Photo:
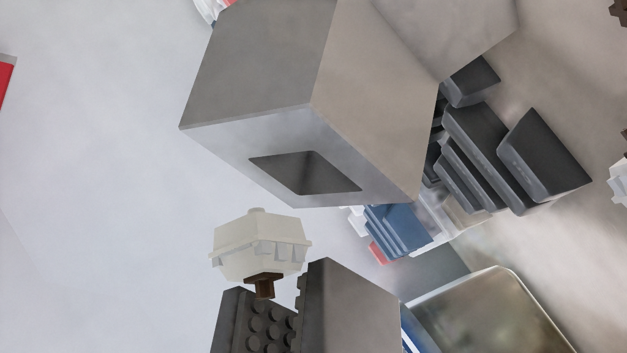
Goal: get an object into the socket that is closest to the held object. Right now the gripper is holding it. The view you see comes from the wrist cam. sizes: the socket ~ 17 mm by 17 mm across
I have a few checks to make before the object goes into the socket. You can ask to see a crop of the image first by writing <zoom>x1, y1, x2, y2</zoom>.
<zoom>80, 3, 430, 353</zoom>
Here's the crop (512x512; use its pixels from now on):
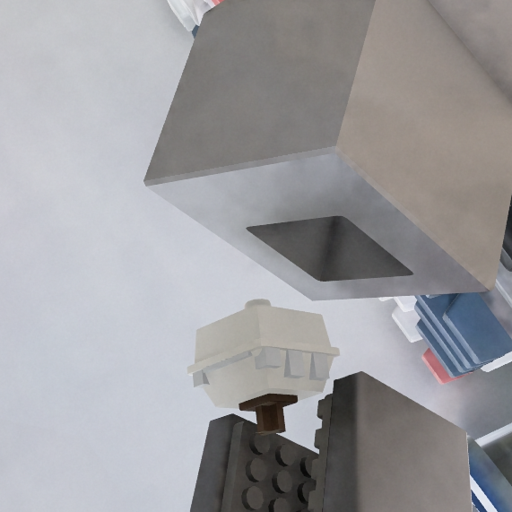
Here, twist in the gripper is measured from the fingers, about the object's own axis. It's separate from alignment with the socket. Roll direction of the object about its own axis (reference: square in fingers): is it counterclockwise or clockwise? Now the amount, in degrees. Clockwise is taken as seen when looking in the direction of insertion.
1° counterclockwise
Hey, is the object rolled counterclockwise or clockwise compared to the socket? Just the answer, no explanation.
counterclockwise
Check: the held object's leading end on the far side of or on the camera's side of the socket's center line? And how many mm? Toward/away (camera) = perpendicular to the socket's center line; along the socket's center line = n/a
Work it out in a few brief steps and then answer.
Leading end at (257, 302), socket at (330, 251)
Gap along the axis ≈ 6.6 mm
Pushed straight in, it lands at (269, 260)
Its miss has a component of 24.5 px away from the camera
Scale that way ≈ 2.75 px/mm
Offset = 24.5 / 2.75 = 8.9 mm
Answer: 8.9 mm to the far side
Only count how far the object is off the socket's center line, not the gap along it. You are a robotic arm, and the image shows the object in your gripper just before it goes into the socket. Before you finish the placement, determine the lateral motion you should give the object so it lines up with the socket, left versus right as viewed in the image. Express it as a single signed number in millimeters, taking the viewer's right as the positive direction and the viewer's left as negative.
+7.7 mm
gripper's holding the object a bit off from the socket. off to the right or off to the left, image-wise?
to the left
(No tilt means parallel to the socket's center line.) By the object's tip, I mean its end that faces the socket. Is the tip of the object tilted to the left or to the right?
The tip is tilted to the left.
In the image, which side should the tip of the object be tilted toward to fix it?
Right
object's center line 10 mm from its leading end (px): (265, 372)
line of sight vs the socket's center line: 67°
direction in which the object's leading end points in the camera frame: [-0.14, -0.93, 0.33]
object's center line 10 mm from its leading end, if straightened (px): (237, 369)
